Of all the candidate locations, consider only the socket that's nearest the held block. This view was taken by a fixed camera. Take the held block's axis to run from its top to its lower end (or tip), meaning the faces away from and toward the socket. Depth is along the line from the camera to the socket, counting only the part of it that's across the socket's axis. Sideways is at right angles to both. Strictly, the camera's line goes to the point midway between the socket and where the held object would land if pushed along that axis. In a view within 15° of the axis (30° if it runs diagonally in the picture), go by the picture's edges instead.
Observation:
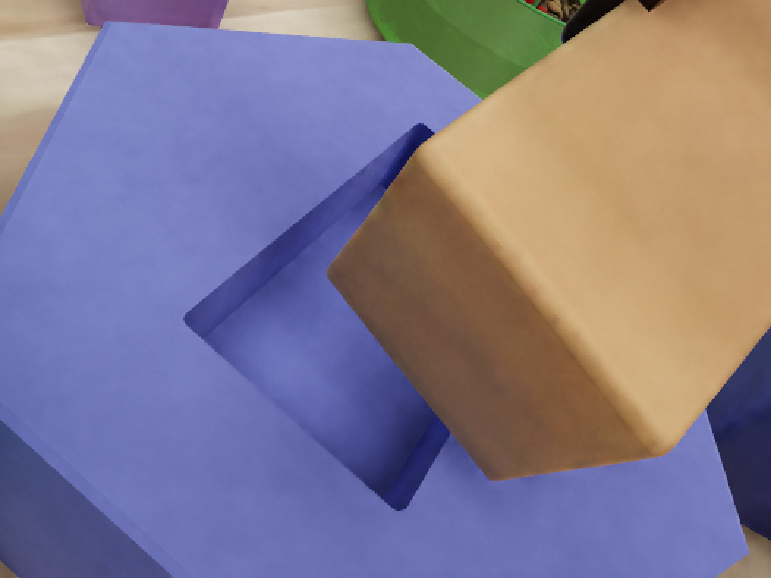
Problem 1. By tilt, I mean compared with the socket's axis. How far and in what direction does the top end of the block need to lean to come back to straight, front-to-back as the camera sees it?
20.0° away from the camera
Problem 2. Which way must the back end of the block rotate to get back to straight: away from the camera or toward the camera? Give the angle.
Away from the camera, 20.0°
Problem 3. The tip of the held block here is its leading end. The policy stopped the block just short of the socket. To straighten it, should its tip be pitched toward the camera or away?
Its tip should be pitched toward the camera.
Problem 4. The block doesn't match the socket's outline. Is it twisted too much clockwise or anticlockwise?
clockwise
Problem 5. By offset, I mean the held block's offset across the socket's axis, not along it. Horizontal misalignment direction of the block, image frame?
right
